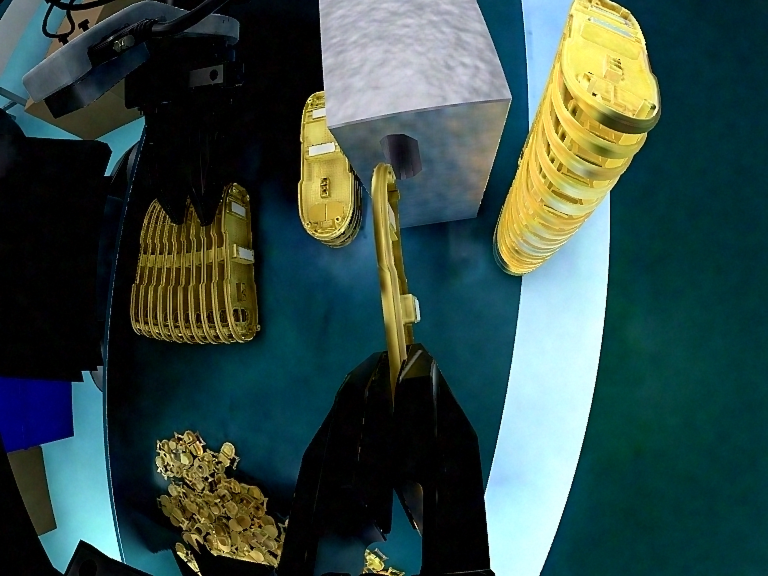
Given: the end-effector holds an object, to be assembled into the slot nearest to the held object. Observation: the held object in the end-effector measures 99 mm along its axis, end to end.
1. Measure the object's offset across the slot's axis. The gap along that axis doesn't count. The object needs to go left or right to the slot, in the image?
Right

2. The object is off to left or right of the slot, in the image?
Left

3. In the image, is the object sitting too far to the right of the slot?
No

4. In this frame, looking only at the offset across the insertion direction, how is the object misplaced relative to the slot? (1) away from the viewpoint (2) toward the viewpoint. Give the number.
2
